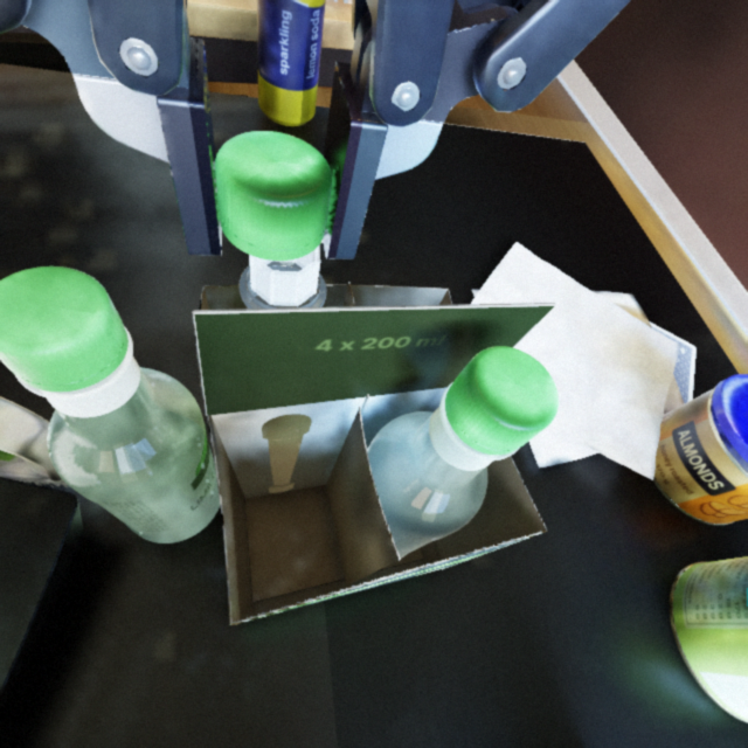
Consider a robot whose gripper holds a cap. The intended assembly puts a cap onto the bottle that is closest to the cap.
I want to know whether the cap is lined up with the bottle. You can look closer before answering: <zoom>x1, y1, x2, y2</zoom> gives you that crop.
<zoom>130, 130, 330, 330</zoom>
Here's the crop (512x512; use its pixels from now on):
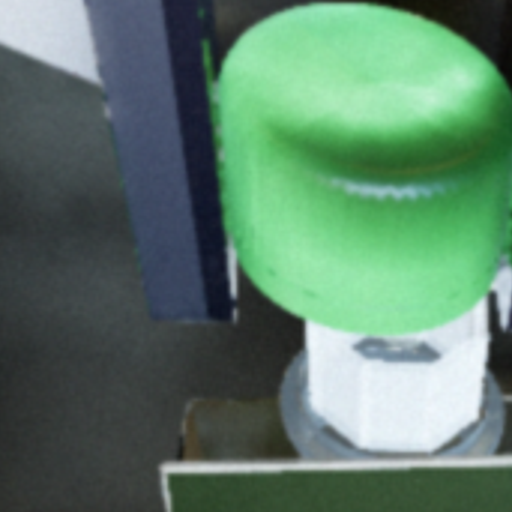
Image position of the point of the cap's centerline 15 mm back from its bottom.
(373, 104)
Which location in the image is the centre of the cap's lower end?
(369, 240)
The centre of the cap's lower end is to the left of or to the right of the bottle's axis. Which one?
left
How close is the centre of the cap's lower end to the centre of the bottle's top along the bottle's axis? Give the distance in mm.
10.6 mm
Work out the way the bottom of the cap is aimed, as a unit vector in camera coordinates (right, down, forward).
[-0.22, 0.49, 0.84]
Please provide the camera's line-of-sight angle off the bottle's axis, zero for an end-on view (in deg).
46°
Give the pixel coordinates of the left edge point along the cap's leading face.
(232, 224)
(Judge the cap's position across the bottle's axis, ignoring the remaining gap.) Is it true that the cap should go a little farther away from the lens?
Yes
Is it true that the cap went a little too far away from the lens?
No
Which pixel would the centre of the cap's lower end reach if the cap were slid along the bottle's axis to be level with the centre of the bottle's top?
(368, 319)
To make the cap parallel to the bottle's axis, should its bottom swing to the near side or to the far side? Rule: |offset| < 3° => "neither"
neither
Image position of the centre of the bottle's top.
(399, 305)
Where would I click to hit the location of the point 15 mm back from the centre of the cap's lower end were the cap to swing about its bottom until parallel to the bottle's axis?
(372, 103)
